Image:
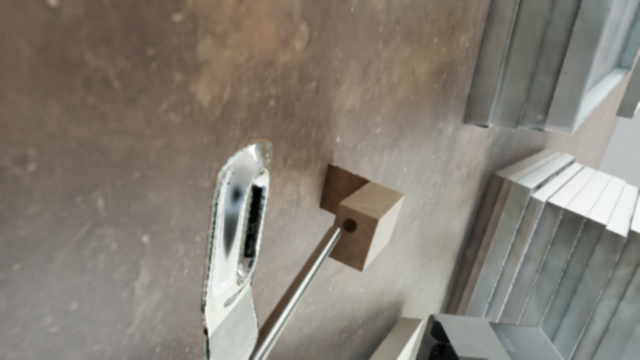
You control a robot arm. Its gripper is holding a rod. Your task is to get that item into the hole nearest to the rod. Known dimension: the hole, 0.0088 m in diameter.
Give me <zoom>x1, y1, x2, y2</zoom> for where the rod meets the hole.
<zoom>290, 170, 390, 270</zoom>
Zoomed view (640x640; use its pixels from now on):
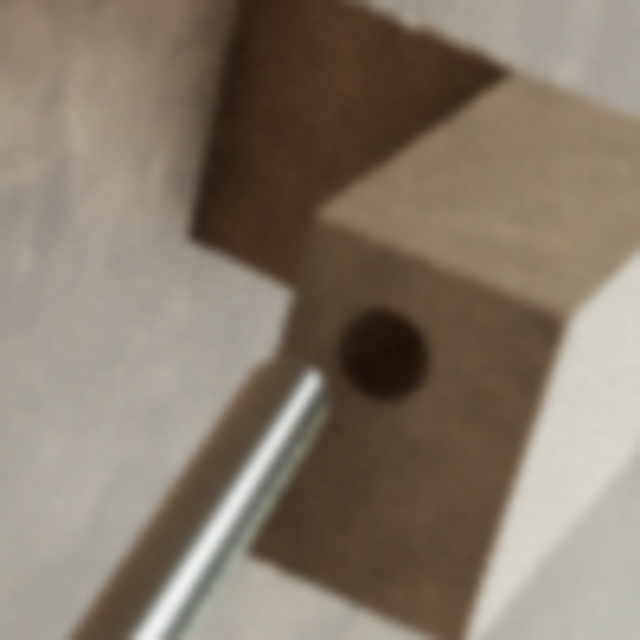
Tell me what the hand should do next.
Swing the rod's back end 7 degrees to the left and 4 degrees toward the top of the picture, pivoting on its leading end. Move the rod 2.3 mm to the right and 1.6 mm toward the bottom of the picture. Then slide it straight in.
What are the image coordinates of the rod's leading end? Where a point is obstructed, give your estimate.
(289, 392)
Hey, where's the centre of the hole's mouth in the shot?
(382, 355)
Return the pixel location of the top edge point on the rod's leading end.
(288, 352)
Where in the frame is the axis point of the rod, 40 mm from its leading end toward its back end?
(147, 612)
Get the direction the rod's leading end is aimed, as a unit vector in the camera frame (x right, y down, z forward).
[0.29, -0.30, 0.91]
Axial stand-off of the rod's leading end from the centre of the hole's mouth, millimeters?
16.4 mm
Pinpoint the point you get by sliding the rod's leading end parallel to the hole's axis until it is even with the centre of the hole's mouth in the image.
(358, 334)
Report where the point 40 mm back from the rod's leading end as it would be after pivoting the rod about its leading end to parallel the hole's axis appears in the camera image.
(80, 565)
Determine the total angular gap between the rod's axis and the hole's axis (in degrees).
9 degrees
